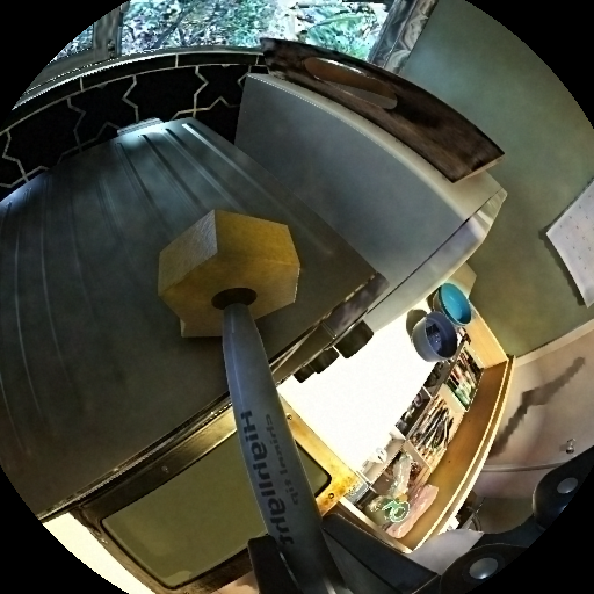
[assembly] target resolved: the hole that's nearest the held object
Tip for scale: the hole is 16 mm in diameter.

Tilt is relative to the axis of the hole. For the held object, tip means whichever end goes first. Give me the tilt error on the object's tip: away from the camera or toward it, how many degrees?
Away from the camera, 12°
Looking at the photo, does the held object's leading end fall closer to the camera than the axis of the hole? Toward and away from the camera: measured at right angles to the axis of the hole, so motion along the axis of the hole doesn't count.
No
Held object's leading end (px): (235, 311)
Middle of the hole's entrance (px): (234, 299)
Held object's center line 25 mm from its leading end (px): (250, 378)
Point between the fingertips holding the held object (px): (303, 552)
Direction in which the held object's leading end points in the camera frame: [-0.30, -0.75, 0.59]
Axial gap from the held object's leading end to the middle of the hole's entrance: 3.2 mm
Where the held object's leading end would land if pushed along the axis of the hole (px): (234, 302)
